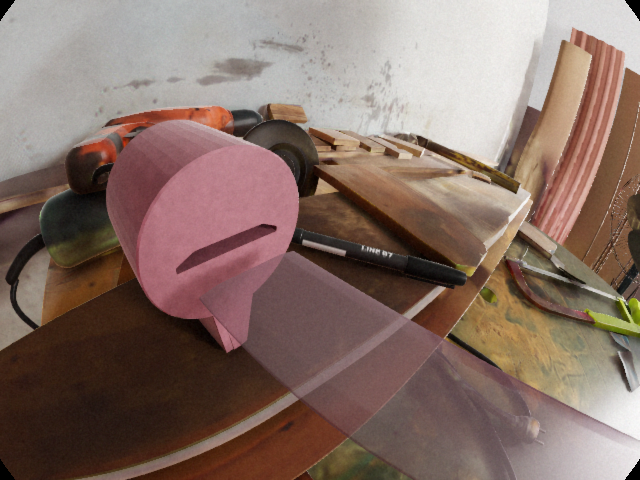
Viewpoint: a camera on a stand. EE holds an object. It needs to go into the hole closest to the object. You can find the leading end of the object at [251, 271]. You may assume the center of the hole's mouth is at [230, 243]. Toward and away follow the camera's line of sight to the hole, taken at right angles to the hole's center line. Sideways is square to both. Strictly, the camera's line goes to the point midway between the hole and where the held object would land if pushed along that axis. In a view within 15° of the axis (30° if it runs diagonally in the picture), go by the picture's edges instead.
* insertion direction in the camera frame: [-0.75, -0.47, 0.46]
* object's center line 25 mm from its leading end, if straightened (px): [314, 324]
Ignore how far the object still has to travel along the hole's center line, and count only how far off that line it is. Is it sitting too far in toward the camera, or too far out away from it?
Too far out away from it
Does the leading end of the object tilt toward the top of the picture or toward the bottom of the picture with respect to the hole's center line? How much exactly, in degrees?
2° down
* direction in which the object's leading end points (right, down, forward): [-0.75, -0.40, 0.53]
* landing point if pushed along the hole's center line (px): [230, 252]
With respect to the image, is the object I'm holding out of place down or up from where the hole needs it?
down
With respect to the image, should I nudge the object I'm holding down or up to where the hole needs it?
up
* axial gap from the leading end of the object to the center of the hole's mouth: 10.8 mm
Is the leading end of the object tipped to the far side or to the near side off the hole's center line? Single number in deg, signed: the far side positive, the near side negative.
+5
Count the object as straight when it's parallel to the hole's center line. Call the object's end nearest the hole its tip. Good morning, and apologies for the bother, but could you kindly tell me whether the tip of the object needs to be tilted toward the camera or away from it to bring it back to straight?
Toward
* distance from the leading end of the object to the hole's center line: 3.4 mm
